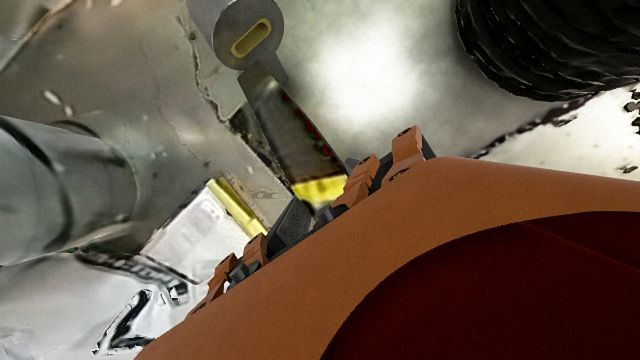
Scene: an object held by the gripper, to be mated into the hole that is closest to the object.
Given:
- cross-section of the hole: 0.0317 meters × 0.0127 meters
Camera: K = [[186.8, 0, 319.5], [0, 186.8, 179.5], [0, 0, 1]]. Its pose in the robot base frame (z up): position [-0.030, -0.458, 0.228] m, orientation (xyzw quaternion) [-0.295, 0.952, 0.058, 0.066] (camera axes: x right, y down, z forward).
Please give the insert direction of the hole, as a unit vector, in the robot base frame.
[0.93, -0.37, 0.00]
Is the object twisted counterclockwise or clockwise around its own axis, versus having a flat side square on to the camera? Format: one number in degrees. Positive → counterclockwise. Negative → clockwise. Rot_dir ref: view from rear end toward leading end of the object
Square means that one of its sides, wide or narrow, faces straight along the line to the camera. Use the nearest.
10.3
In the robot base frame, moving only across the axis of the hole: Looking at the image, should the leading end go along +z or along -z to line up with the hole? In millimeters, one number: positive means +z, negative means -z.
11
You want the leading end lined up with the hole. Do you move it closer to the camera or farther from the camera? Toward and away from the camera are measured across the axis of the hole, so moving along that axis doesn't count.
closer
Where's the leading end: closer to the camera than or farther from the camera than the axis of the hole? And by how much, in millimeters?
13 mm farther
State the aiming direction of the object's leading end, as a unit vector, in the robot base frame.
[0.92, -0.37, -0.10]
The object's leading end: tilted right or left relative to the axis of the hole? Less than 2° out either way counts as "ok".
ok
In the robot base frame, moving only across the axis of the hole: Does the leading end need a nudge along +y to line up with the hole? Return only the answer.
no
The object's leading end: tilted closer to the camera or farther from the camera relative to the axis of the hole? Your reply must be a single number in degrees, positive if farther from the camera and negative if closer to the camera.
5.7
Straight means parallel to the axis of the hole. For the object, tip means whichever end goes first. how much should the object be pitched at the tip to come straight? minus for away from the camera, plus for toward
+5.7°
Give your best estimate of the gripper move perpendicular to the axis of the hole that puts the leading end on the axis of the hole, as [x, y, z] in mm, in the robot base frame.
[-6.5, -16.2, 10.8]
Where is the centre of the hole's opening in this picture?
[251, 39]
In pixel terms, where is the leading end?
[250, 72]
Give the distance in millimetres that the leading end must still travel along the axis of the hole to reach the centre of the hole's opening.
12 mm
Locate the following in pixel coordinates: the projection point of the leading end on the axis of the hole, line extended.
[259, 51]
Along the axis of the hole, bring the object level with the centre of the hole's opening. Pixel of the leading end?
[243, 60]
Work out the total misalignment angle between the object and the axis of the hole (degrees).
5.7
